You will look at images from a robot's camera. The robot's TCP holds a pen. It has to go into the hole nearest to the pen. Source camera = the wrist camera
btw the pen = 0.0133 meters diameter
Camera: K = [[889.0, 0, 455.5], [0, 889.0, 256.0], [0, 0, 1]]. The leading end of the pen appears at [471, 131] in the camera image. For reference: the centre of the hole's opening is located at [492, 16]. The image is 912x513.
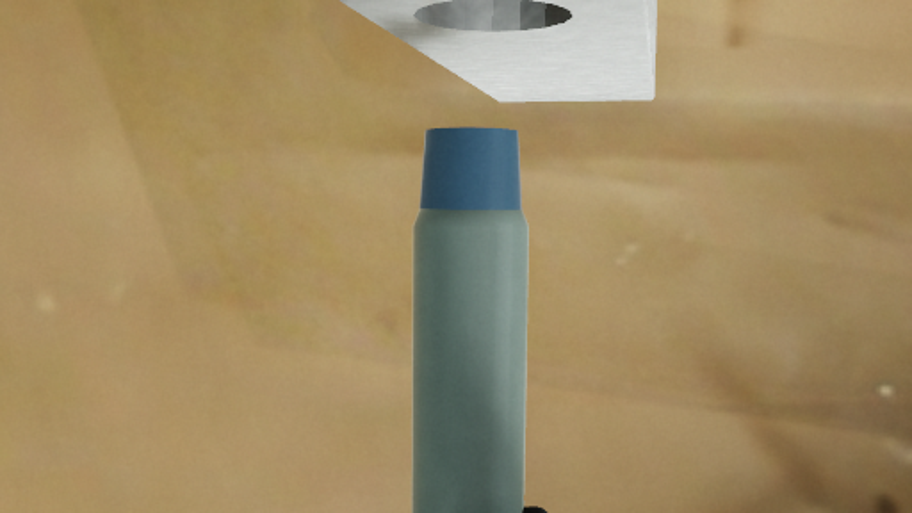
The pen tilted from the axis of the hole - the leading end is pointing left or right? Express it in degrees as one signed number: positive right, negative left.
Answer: -0.1
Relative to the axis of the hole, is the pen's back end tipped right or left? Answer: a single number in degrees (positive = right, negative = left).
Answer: 0.1
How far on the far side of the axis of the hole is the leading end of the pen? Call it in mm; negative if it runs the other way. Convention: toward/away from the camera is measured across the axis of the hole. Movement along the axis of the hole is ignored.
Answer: 0.5
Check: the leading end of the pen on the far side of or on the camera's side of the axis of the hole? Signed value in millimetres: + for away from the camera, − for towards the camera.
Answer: 0.5
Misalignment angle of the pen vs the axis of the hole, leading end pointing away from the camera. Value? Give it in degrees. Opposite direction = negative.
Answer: -0.2
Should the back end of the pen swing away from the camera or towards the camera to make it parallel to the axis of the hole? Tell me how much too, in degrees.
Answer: towards, 0.2 deg
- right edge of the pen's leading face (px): [519, 131]
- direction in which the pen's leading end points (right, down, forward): [0.01, -1.00, -0.07]
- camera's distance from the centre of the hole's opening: 10.5 cm
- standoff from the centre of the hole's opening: 12.9 mm
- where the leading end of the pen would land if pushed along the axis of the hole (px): [473, 17]
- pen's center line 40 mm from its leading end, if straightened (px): [467, 471]
